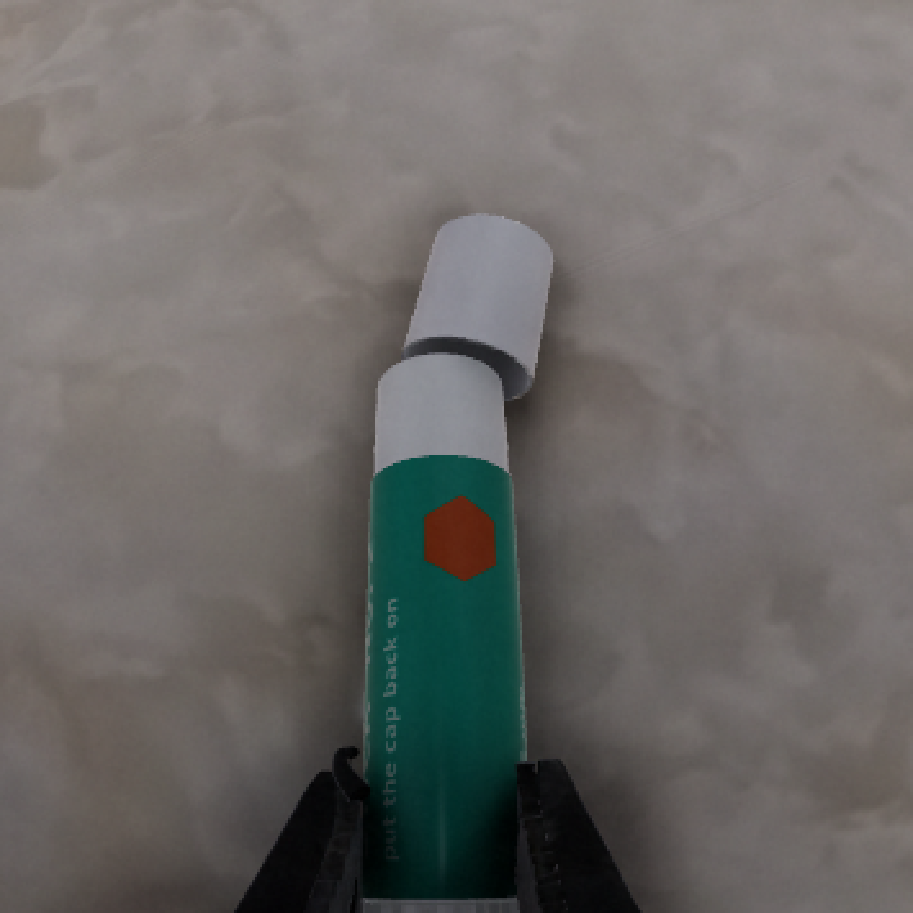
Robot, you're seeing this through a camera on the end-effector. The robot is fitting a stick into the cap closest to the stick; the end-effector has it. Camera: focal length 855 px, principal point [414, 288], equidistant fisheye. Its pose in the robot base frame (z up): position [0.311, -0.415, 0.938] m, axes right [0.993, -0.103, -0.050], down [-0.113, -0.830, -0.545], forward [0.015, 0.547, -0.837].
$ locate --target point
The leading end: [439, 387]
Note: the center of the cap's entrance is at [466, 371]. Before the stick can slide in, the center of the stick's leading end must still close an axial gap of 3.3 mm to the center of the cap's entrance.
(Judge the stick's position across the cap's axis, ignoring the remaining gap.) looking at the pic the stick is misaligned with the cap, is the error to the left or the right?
to the left
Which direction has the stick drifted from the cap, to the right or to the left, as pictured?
It has drifted to the left.
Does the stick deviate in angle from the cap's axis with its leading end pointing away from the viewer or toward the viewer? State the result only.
away
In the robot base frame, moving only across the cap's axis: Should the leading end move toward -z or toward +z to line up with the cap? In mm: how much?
0 mm
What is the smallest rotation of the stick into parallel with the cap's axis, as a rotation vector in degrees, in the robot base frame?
[6, -2, -14]
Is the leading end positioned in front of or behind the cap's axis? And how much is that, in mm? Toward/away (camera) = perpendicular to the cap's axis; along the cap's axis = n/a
behind, 1 mm
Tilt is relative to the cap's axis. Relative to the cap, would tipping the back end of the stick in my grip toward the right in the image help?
No
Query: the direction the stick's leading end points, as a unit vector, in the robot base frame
[0.10, 0.99, -0.11]
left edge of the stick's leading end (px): [377, 384]
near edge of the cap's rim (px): [474, 341]
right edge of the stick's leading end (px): [501, 390]
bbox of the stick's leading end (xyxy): [377, 352, 501, 419]
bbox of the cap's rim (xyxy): [406, 338, 528, 400]
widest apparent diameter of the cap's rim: 125 px
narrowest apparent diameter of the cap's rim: 56 px
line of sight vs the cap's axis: 63°
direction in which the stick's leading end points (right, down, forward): [0.00, -0.77, 0.63]
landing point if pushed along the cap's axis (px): [444, 367]
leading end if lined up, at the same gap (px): [461, 391]
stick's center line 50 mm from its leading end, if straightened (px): [350, 734]
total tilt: 15°
